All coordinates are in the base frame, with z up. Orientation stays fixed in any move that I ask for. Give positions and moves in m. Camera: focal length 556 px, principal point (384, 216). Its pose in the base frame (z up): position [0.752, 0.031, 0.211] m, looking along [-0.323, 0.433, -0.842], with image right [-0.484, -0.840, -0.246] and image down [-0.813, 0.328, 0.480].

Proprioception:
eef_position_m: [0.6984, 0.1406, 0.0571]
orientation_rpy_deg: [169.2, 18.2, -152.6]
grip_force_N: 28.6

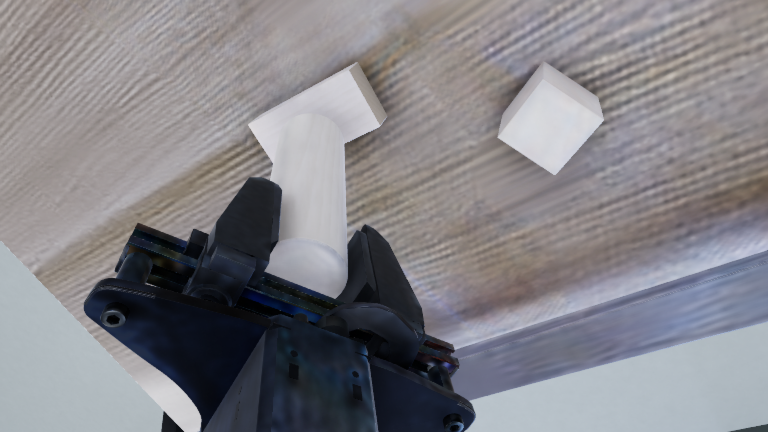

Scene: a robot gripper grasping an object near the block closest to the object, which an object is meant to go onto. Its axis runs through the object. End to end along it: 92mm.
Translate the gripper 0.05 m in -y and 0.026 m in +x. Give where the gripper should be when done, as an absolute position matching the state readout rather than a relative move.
[0.7244, 0.0906, 0.0571]
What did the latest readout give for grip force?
28.6 N
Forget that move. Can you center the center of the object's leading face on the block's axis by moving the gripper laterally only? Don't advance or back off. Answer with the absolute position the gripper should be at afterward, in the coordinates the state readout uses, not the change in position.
[0.7035, 0.1435, 0.0571]
